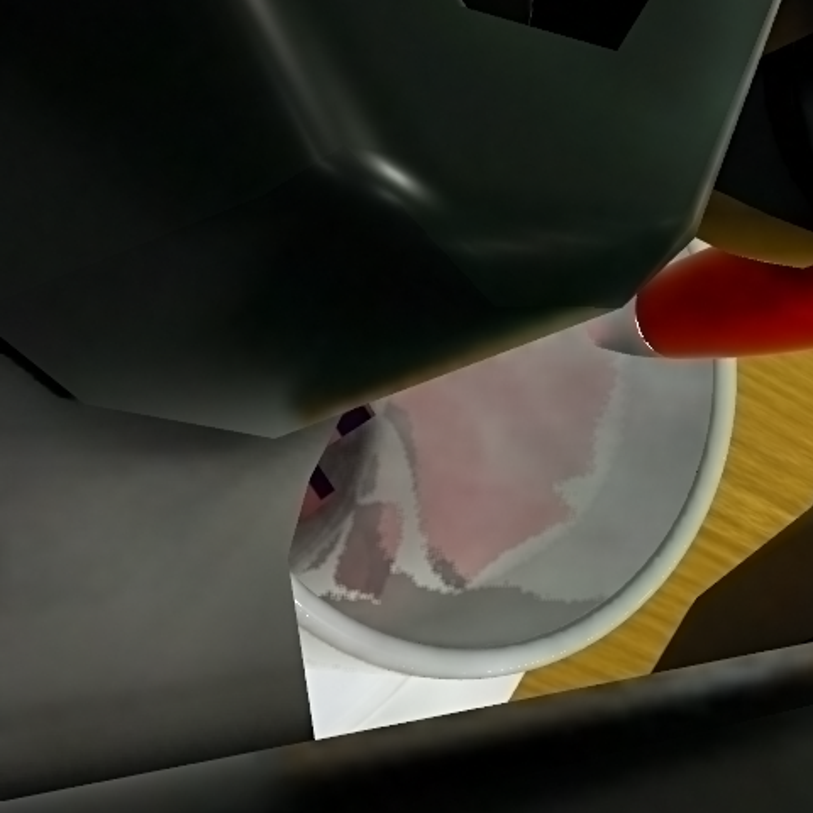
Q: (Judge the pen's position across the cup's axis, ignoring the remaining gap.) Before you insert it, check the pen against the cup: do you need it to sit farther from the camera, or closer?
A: Farther
